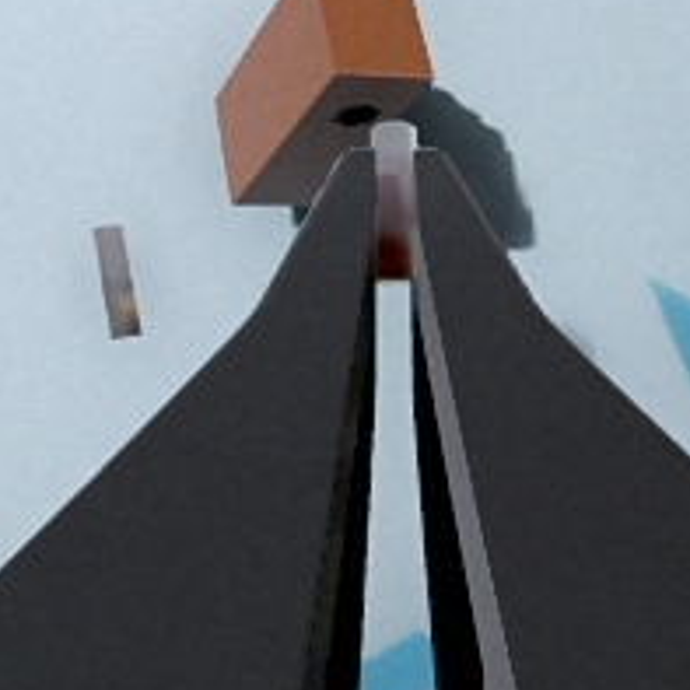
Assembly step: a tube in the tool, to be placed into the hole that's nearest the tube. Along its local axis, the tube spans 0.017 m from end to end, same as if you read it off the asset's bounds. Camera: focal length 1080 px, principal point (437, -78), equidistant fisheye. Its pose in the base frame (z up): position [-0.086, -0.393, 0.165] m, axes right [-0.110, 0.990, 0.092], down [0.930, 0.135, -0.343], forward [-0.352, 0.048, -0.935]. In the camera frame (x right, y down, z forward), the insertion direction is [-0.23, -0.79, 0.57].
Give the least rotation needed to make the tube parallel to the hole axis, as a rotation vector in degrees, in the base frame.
[-3, -1, 12]
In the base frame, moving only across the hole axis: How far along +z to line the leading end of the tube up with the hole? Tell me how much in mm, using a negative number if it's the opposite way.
-4.7
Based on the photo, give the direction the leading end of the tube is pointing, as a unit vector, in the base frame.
[-0.96, -0.10, -0.28]
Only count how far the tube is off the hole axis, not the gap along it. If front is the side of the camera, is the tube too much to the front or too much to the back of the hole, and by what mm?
Too much to the front, 4.7 mm.
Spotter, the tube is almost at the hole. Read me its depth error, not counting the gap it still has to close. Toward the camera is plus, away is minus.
+4.7 mm
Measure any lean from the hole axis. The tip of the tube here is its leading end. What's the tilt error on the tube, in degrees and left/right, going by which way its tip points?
12° right
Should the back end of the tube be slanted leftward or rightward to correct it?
It should be slanted rightward.
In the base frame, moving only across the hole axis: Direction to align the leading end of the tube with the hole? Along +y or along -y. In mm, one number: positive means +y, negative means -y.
-2.7
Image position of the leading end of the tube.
(393, 129)
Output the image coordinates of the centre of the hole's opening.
(356, 116)
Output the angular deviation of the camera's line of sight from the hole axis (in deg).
64
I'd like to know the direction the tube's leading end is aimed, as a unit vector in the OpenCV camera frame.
[-0.02, -0.81, 0.59]
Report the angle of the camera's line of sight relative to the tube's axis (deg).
65
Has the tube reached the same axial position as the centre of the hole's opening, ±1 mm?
no
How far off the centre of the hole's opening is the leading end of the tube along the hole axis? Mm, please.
4.9 mm
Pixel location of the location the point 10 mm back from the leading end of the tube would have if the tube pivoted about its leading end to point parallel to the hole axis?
(414, 214)
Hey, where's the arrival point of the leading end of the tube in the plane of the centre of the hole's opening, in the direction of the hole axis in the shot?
(384, 90)
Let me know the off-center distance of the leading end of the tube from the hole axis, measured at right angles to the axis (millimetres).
5.9
